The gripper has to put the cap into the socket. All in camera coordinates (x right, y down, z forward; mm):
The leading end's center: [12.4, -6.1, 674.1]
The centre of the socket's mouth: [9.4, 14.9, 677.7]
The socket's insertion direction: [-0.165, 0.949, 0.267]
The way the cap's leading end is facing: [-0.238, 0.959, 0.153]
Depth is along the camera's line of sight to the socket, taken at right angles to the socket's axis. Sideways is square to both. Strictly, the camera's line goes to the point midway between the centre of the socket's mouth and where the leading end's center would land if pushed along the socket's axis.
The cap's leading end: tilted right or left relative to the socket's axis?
Left
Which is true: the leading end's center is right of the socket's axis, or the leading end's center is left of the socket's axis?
Left
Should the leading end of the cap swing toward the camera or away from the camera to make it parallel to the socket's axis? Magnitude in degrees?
Away, 7 degrees
